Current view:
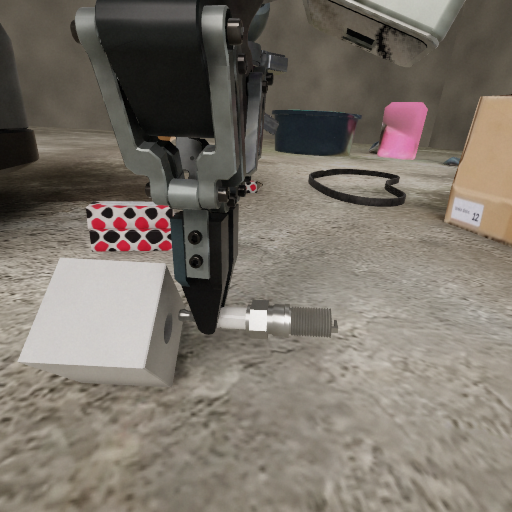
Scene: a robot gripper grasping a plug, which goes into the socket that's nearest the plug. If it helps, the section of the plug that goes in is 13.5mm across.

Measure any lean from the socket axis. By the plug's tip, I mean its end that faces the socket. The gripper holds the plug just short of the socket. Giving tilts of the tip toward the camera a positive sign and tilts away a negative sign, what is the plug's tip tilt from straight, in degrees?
-8.6°
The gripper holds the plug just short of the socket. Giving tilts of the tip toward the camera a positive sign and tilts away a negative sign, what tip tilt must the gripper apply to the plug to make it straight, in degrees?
+8.6°
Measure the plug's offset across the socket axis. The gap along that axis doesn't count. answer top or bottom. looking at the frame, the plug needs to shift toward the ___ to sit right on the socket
bottom
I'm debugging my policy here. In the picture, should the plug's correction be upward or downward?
Downward
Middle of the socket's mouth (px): (168, 327)
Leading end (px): (180, 315)
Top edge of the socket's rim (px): (170, 312)
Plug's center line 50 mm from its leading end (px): (280, 320)
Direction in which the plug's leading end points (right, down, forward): [-0.99, -0.02, 0.14]
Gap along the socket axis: 4.4 mm
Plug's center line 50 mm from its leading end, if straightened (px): (280, 320)
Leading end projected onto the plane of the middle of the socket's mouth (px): (171, 314)
